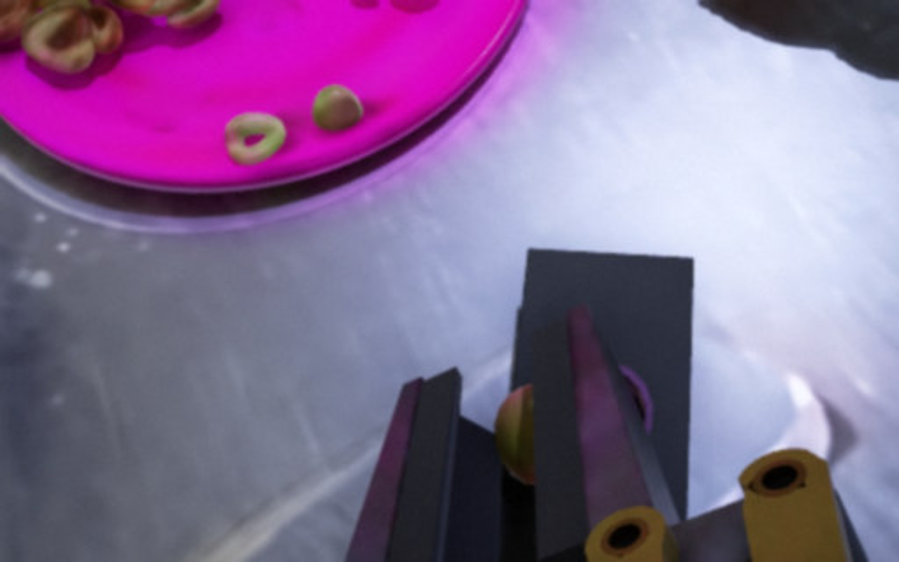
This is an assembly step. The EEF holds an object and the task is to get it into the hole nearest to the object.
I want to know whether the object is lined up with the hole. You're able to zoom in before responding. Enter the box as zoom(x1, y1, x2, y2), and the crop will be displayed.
zoom(340, 230, 660, 550)
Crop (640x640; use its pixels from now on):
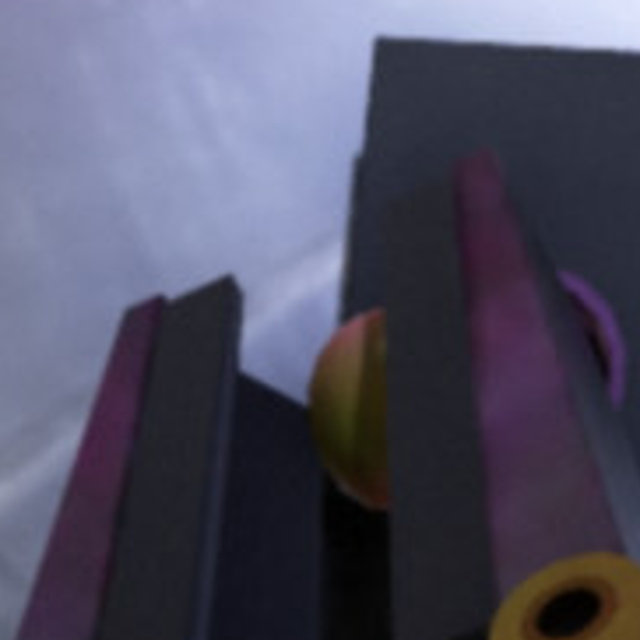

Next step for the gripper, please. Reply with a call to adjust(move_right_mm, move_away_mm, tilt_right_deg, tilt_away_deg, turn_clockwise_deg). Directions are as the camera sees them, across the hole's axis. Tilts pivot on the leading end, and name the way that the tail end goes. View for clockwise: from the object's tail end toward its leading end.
adjust(12.7, 3.7, 5, 2, 0)
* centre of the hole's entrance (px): (522, 380)
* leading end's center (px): (397, 411)
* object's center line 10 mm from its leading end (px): (384, 386)
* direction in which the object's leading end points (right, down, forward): [0.21, 0.39, 0.90]
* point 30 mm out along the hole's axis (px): (526, 281)
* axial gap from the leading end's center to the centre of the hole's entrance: 3.3 mm
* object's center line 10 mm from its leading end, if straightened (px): (392, 382)
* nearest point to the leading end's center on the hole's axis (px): (522, 371)
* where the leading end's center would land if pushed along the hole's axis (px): (399, 420)
